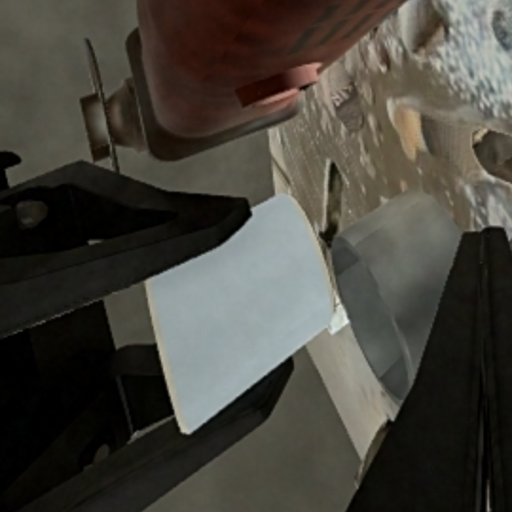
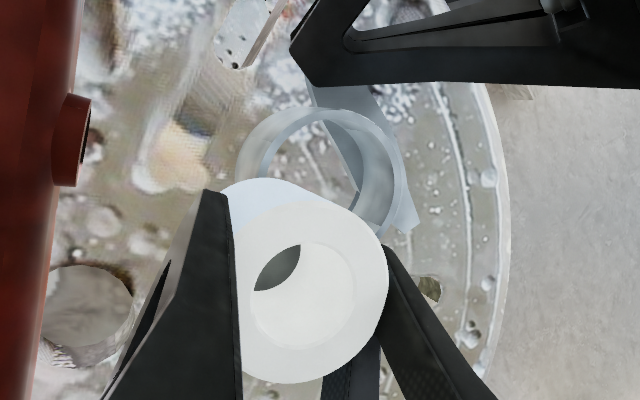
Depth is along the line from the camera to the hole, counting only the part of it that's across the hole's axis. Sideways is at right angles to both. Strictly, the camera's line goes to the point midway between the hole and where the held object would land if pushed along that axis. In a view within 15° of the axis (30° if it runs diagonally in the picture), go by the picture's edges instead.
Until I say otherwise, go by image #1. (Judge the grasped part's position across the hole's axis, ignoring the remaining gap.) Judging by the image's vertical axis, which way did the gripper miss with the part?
Up
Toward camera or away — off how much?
11.0 mm away from the camera.
